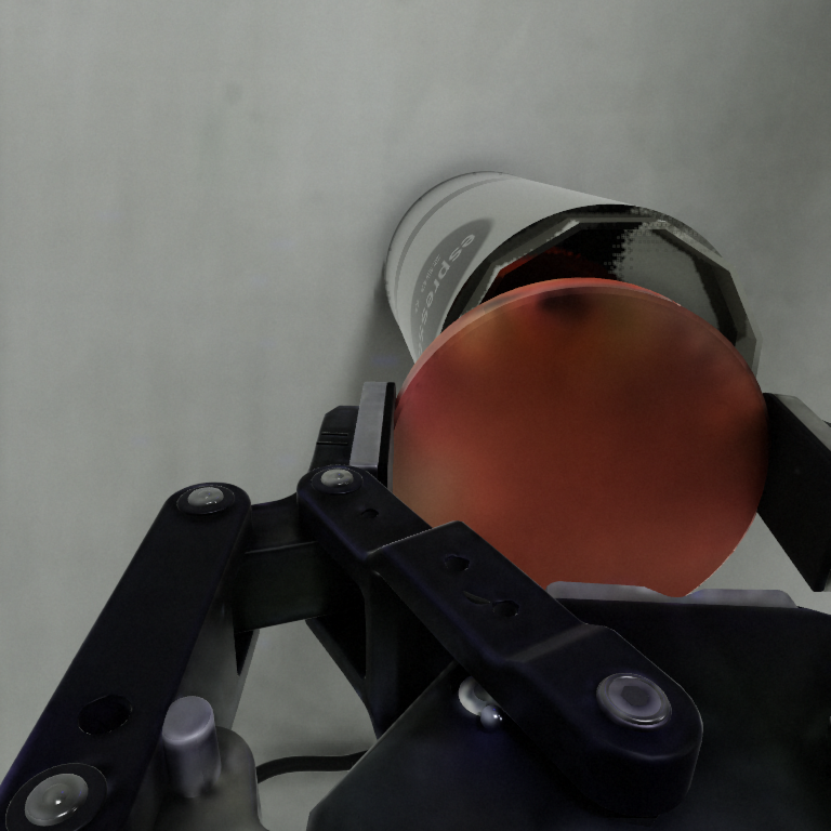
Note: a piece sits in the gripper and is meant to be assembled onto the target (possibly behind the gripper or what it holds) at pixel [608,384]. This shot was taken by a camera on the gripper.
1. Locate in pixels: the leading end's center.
(566, 456)
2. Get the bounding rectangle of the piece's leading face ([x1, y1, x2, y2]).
[386, 278, 748, 605]
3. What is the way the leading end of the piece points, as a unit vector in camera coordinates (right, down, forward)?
[-0.01, -0.39, 0.92]
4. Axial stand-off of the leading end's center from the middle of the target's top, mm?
7 mm
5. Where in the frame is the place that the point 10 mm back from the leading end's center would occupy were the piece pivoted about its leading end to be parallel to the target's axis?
(581, 477)
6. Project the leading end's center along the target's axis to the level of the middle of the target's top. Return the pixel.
(556, 444)
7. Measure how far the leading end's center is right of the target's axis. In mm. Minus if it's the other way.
-10
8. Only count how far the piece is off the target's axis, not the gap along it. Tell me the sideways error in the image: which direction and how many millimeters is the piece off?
Left, 10 mm
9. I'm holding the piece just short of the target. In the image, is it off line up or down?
down
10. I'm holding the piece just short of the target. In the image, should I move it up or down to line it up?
up
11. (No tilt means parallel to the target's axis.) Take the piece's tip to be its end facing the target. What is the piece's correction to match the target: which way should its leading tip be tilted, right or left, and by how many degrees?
Left, 6.6 degrees
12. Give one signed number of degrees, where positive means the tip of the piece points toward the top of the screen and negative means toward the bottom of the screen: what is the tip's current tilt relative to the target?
2.0
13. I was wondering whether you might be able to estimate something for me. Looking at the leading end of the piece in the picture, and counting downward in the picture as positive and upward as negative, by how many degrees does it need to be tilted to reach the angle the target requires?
+2.0°
